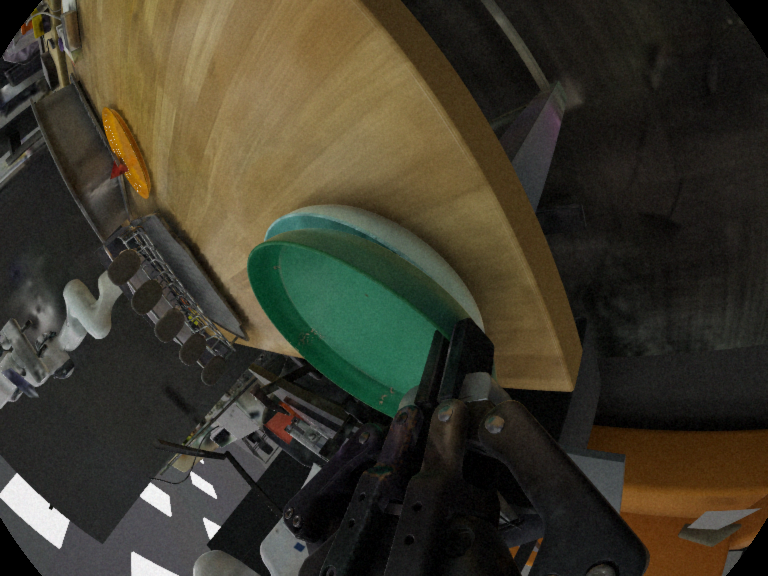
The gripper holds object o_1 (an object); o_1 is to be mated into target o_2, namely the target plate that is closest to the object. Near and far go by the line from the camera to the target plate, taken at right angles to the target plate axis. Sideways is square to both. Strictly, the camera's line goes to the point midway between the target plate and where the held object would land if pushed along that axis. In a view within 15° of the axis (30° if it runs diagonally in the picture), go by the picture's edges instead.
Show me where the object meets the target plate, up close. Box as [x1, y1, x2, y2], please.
[160, 110, 620, 570]
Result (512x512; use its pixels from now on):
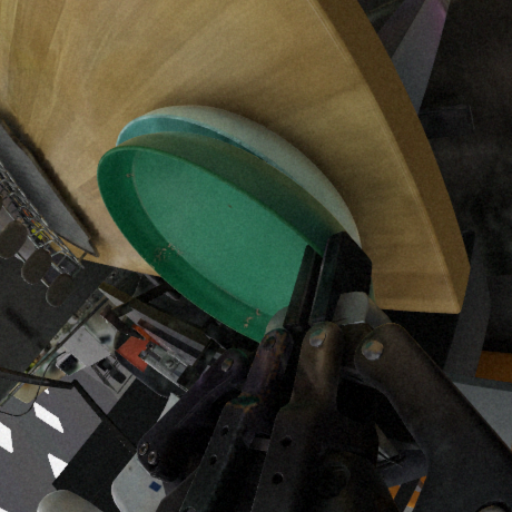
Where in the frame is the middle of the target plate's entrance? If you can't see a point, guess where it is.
[220, 240]
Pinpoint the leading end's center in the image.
[238, 247]
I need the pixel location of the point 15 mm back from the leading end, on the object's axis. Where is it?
[224, 266]
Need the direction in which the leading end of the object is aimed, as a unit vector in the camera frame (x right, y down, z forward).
[0.52, -0.67, 0.53]
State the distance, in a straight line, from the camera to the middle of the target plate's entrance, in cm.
21.9 cm
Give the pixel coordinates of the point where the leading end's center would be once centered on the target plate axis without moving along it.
[218, 243]
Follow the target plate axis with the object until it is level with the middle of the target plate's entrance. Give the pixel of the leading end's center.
[240, 244]
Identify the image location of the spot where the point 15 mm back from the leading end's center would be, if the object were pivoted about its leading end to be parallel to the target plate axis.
[224, 266]
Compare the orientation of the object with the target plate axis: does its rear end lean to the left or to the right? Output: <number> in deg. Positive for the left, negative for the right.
-1
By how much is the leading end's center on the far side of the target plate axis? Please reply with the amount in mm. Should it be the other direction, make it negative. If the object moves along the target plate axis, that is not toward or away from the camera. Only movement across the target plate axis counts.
-12.8
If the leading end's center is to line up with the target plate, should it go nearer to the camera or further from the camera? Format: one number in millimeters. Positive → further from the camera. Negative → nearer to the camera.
12.8
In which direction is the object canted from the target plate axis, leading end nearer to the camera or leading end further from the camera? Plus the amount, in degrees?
0°
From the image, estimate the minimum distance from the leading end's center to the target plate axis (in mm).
17.1
